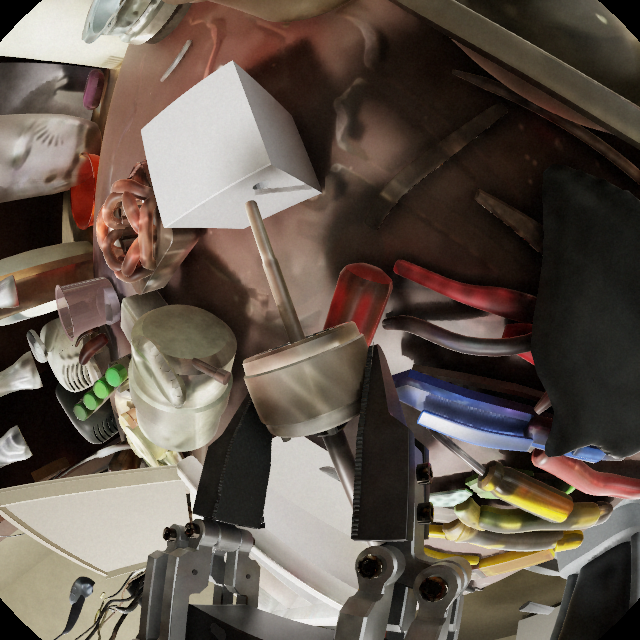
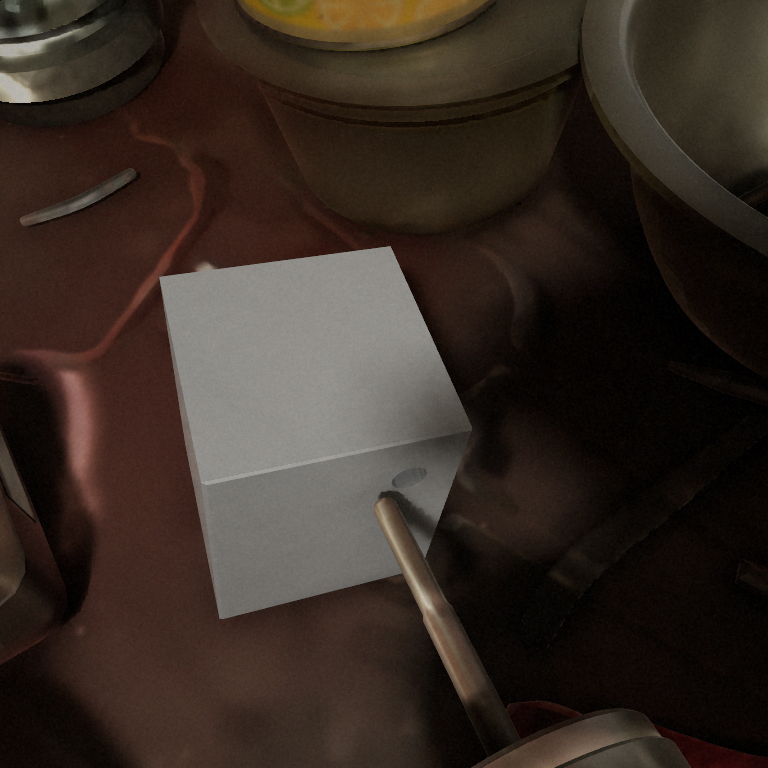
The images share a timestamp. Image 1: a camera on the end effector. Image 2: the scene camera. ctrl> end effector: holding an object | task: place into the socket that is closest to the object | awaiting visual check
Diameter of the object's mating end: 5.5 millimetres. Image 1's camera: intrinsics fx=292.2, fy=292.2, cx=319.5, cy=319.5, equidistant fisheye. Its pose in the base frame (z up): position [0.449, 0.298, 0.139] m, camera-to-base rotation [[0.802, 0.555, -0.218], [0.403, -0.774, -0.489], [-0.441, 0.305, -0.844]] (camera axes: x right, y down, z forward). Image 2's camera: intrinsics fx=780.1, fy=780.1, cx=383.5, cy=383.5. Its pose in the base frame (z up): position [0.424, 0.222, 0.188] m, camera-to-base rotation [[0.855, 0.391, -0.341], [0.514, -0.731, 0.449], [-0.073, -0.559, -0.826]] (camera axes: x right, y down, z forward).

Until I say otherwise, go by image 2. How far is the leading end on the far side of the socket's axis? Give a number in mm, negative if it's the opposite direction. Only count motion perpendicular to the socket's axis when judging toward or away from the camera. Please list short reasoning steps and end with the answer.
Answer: Image 2: leading end at (383, 503), socket at (409, 477)
Image 1: leading end at (250, 202), socket at (261, 185)
Let g be the gap along the axis, d the offset away from image 2's camera, and s the offset to the right in image 2
s ≈ -6.5 mm
In image 2 it looks 2.8 mm out along the axis: 0.89 g + 0.45 d + 0.01 s = 2.8
In image 1 it looks -6.4 mm across the axis (right is positive): 0.62 d + 0.78 s = -6.4
Solving: g = 4.3 mm, d = -2.1 mm
=> -2.1

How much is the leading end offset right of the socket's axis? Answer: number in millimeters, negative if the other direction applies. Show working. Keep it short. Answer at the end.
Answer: Leading end at (383, 503), socket at (409, 477)
Gap along the axis ≈ 4.3 mm
Pushed straight in, it lands at (376, 484)
Its miss has a component of 33.2 px left
Scale that way ≈ 5.12 px/mm
Offset = 33.2 / 5.12 = 6.5 mm
=> -6.5

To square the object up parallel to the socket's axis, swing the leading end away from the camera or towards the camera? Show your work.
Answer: If it were straight, the object would be seen about 65° from end-on
It's seen about 56° from end-on
Its tail end leans 65 - 56 = 9° towards the camera, so its leading end points away from the camera
=> Towards
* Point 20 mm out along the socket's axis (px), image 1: (279, 233)
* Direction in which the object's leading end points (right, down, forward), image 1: [-0.34, -0.94, 0.02]
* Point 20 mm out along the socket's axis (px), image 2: (444, 570)
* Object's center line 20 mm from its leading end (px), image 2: (426, 590)
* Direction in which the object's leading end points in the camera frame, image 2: [-0.38, -0.65, 0.66]
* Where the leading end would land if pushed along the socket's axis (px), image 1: (246, 192)

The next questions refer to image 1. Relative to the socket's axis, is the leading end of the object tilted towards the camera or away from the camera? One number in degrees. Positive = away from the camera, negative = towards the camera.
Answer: 10

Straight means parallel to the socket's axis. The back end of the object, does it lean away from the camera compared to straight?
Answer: No

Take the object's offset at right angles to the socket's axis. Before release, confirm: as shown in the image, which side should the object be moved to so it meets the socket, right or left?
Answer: Right

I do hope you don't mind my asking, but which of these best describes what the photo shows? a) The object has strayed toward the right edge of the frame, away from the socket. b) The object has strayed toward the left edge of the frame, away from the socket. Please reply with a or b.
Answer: b
